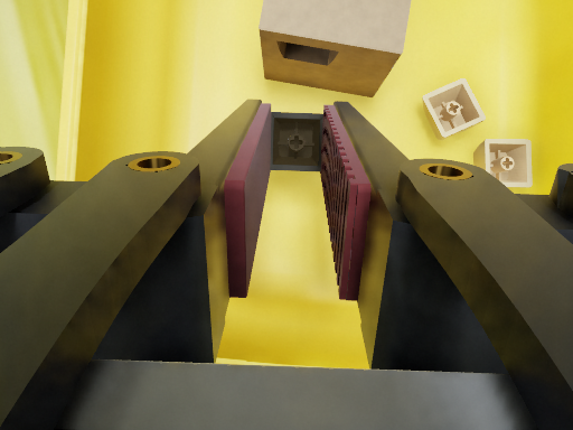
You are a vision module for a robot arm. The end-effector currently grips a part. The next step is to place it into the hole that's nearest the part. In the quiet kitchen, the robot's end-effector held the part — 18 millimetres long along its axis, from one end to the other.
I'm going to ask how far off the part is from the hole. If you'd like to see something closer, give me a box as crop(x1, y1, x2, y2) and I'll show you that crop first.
crop(190, 0, 420, 230)
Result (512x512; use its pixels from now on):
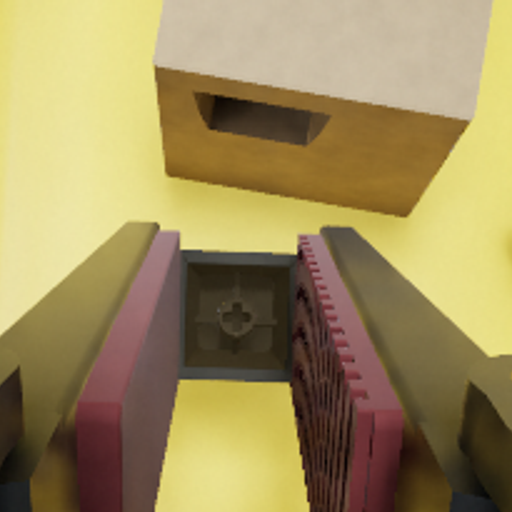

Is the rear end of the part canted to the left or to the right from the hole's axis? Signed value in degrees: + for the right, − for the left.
8.0

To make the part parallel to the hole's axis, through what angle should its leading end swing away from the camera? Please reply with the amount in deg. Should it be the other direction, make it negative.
4.7

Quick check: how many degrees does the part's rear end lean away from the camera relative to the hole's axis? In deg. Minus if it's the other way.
4.7

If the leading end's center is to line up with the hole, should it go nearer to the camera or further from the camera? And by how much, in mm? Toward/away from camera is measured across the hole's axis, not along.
1 mm further
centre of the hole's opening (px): [259, 121]
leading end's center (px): [238, 257]
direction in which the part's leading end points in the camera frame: [0.03, -1.00, -0.03]
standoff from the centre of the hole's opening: 21 mm
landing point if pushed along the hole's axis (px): [262, 119]
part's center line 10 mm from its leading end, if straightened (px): [226, 324]
